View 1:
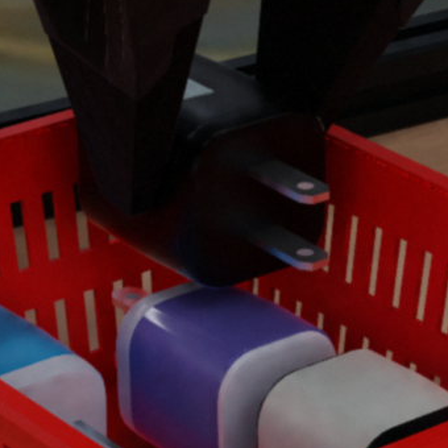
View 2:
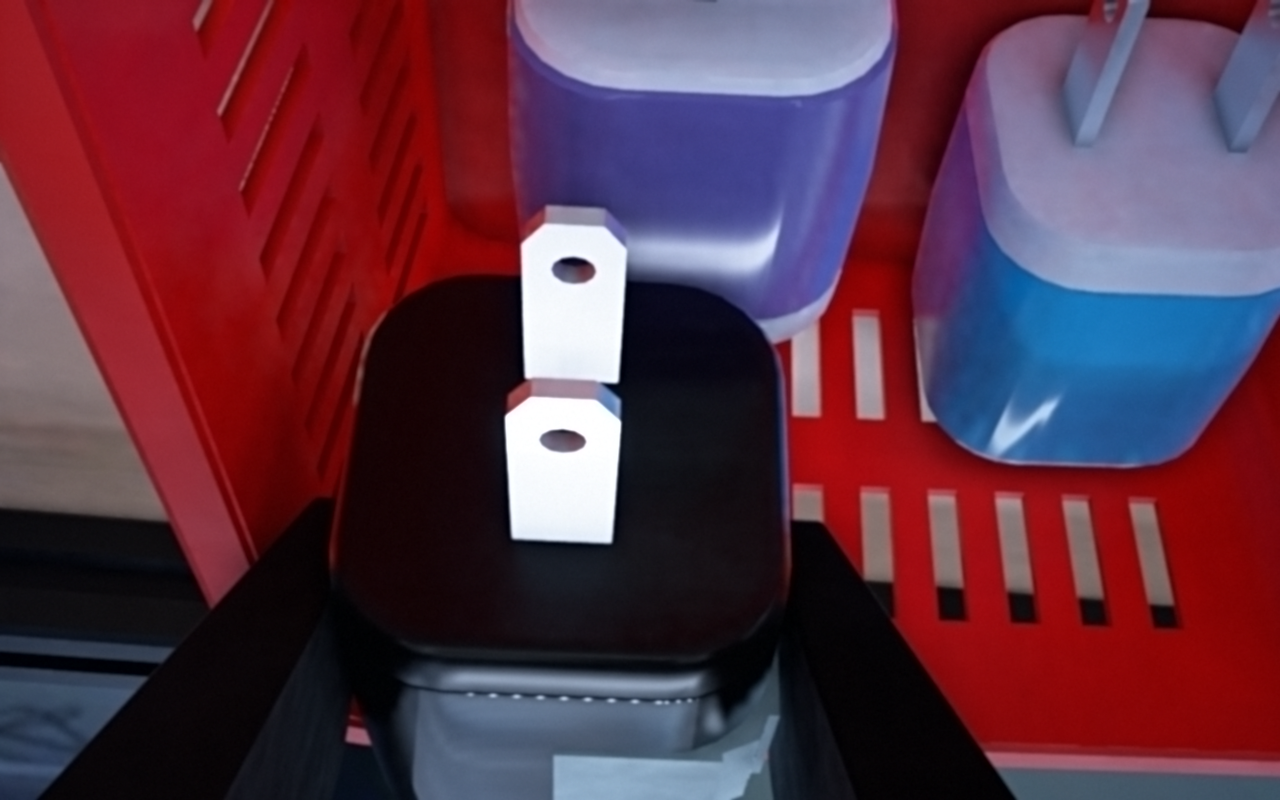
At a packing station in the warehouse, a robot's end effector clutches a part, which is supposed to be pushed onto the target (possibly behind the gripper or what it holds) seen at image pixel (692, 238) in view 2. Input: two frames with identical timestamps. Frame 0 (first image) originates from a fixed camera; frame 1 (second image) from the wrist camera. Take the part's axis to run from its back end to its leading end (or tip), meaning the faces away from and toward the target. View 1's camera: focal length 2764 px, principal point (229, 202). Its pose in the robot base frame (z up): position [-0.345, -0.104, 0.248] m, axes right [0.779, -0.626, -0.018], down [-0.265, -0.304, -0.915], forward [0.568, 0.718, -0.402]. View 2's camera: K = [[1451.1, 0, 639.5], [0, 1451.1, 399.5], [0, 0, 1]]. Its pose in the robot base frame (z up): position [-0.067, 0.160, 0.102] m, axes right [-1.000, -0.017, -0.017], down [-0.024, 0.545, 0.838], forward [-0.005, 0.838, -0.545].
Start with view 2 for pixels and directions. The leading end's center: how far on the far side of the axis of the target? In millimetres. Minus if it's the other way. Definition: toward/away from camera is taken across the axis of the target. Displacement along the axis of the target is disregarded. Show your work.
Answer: View 2: leading end at (575, 402), target at (692, 238)
View 1: leading end at (200, 247), target at (224, 309)
Let g be the gap along the axis, d the offset away from view 2's camera, and s the offset to the right in view 2
s ≈ -9.0 mm
In view 2 it looks 13.7 mm out along the axis: 0.77 g + 0.63 d + 0.03 s = 13.7
In view 1 it looks -4.3 mm across the axis (right is positive): -0.62 d - 0.79 s = -4.3
Solving: g = 3.1 mm, d = 18.4 mm
=> 18.4
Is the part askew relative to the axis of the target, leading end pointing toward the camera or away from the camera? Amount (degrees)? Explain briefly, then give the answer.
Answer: Leading end at (575, 402)
30 mm back along its center line: (555, 742)
If it were straight, that would be at (558, 744)
The difference has a component of 1.8 px toward the camera
At about 4.72 px/mm, that's 1.8 / 4.72 = 0.4 mm
Its back end leans asin(0.4 / 30) = 1° that way, so its leading end points away from the camera
=> away, 1°
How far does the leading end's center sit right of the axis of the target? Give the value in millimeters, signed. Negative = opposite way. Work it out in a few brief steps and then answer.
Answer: Leading end at (575, 402), target at (692, 238)
Gap along the axis ≈ 3.1 mm
Pushed straight on, it lands at (577, 372)
Its miss has a component of 111.5 px left
Scale that way ≈ 12.38 px/mm
Offset = 111.5 / 12.38 = 9.0 mm
=> -9.0
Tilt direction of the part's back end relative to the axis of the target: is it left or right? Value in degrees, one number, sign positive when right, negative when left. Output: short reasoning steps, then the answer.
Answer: Leading end at (575, 402)
30 mm back along its center line: (555, 742)
If it were straight, that would be at (558, 744)
The difference has a component of 3.0 px left
At about 13.6 px/mm, that's 3.0 / 13.6 = 0.2 mm
Its back end leans asin(0.2 / 30) = 0° that way
=> 0
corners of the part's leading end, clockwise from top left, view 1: (90, 231), (193, 199), (313, 264), (208, 300)
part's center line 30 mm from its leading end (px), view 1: (199, 96)
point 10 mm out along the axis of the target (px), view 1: (223, 258)
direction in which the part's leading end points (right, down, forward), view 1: [0.00, 0.91, 0.41]
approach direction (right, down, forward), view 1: [0.02, 0.92, 0.40]
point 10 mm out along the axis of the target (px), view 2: (693, 347)
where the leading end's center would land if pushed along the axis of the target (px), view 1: (200, 262)
